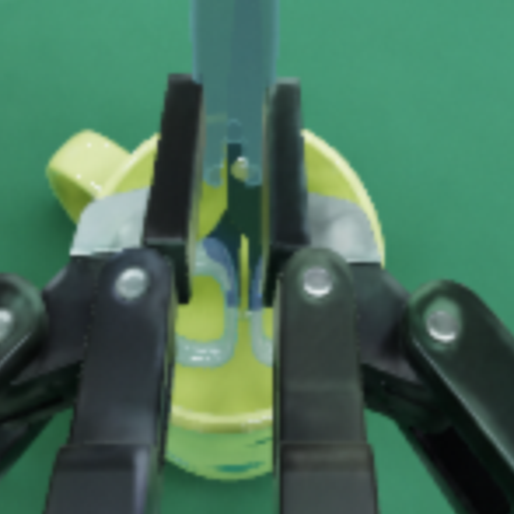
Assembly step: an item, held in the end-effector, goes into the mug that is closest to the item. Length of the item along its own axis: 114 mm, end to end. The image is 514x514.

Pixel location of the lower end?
x=234, y=175
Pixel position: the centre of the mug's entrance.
x=232, y=246
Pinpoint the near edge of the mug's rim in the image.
x=235, y=417
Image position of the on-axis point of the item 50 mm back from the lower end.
x=234, y=82
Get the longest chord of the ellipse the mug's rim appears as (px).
300 px
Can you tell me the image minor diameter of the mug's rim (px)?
283 px
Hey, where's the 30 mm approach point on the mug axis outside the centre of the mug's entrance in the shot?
x=231, y=200
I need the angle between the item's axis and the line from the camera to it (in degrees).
21 degrees
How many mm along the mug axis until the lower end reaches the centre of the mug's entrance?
Can't tell exactly from this far: roughly 19 to 41 mm. A closer look would help.
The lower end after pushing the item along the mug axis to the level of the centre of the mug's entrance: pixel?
x=234, y=217
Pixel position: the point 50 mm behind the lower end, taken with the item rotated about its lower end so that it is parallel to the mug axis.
x=232, y=66
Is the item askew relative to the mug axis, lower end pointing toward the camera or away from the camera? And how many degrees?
away, 4 degrees
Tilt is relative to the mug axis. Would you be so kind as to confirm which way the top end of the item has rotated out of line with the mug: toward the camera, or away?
Toward
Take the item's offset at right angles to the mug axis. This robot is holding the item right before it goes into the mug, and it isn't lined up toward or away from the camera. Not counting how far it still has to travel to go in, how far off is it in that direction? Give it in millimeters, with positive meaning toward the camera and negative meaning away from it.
-8 mm
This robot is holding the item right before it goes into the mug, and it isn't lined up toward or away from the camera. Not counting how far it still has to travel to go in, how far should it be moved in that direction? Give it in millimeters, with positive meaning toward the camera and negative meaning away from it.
+8 mm
